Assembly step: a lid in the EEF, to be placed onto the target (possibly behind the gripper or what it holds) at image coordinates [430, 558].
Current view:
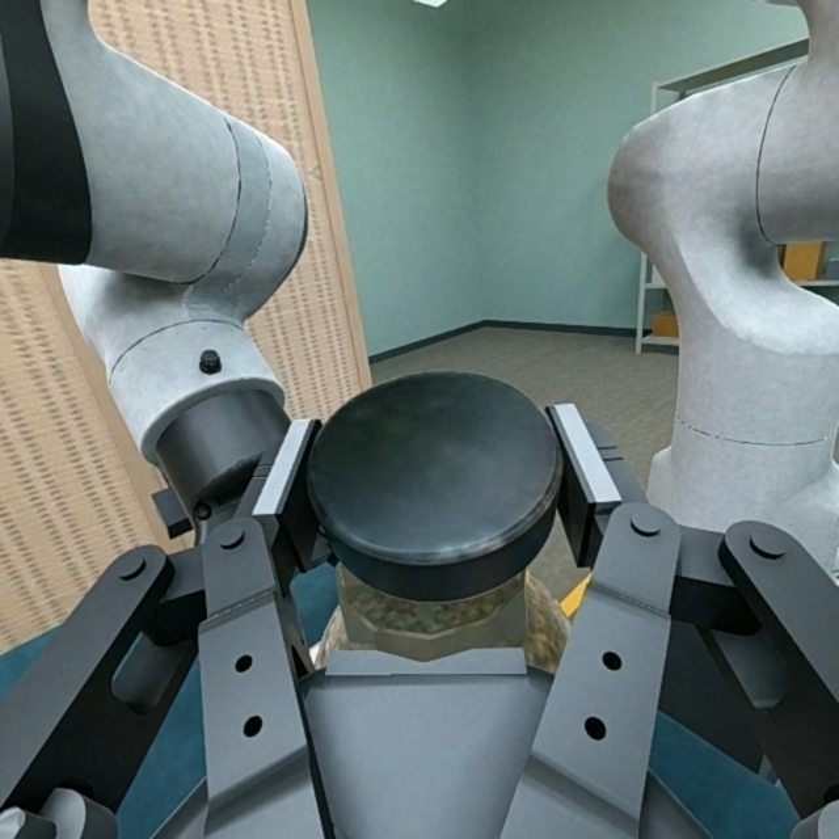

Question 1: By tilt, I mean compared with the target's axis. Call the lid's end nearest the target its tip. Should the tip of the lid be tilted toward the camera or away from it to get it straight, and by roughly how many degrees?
Toward the camera, 20°
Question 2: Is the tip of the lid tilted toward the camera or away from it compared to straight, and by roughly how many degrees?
Away from the camera, 20°
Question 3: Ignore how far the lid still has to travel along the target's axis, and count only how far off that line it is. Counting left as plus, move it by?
4.7 mm
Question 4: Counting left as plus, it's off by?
-4.7 mm
